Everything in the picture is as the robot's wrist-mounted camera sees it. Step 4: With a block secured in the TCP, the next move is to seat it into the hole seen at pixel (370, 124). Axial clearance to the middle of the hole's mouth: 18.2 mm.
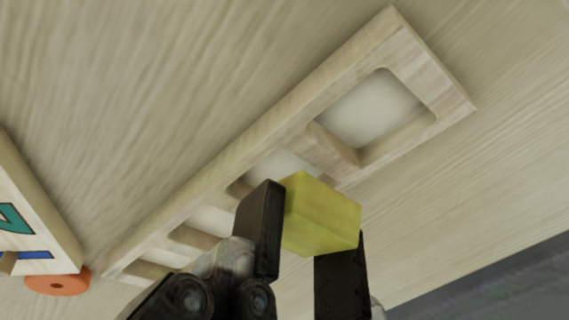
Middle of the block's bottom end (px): (306, 197)
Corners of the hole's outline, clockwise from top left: (299, 128), (382, 63), (440, 120), (361, 170)
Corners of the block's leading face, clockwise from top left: (253, 190), (301, 167), (363, 205), (310, 220)
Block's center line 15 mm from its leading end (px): (299, 233)
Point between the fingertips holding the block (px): (301, 212)
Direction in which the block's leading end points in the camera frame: [0.21, -0.83, 0.52]
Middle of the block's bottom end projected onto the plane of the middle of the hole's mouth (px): (301, 162)
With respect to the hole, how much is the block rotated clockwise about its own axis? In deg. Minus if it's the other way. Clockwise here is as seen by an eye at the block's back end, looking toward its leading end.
-5.6
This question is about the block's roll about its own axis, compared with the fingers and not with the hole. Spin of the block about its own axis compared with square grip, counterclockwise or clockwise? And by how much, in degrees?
Clockwise, 1.5 degrees
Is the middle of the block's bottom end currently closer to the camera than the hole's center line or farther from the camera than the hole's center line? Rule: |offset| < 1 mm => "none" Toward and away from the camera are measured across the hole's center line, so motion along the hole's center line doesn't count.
Farther
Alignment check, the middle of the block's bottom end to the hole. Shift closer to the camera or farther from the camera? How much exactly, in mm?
Closer, 13 mm
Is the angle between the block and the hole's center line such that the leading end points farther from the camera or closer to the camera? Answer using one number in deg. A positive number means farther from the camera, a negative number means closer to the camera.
-4.6
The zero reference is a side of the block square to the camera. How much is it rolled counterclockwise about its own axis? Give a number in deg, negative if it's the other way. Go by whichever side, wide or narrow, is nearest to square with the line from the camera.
-35.8
